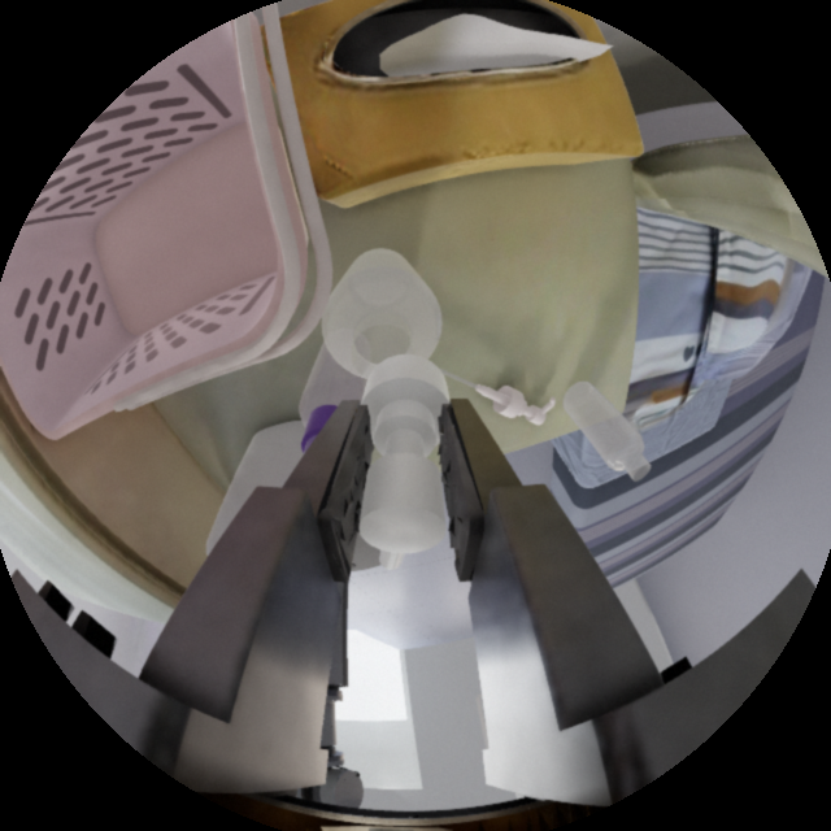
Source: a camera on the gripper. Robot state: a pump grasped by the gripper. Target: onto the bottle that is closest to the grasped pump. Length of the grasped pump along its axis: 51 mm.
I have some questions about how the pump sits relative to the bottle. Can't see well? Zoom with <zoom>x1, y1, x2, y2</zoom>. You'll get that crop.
<zoom>230, 240, 620, 630</zoom>
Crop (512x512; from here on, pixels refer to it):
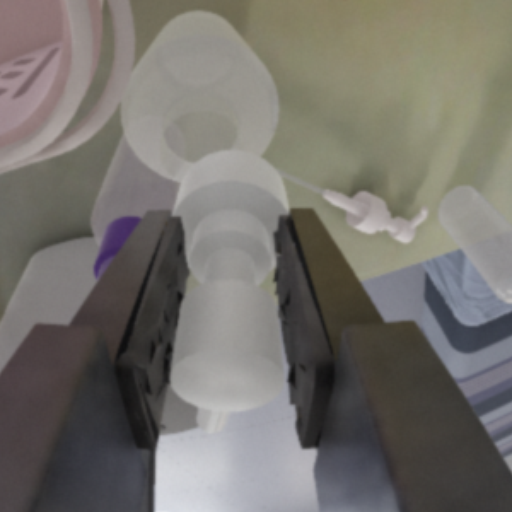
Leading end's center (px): (232, 198)
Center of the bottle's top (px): (200, 129)
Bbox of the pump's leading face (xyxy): [179, 149, 285, 240]
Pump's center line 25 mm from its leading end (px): (228, 269)
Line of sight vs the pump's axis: 32°
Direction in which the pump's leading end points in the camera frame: [0.00, -0.59, 0.81]
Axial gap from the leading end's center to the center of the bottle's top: 16 mm
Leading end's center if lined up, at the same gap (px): (201, 155)
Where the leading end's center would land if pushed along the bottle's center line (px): (227, 167)
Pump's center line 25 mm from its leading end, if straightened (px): (244, 268)
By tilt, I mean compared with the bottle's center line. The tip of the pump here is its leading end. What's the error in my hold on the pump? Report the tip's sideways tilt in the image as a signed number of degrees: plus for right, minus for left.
7°
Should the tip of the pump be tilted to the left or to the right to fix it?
The tip should be tilted to the left.
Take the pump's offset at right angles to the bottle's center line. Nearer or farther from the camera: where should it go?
nearer
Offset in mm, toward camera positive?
-12 mm
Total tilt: 7°
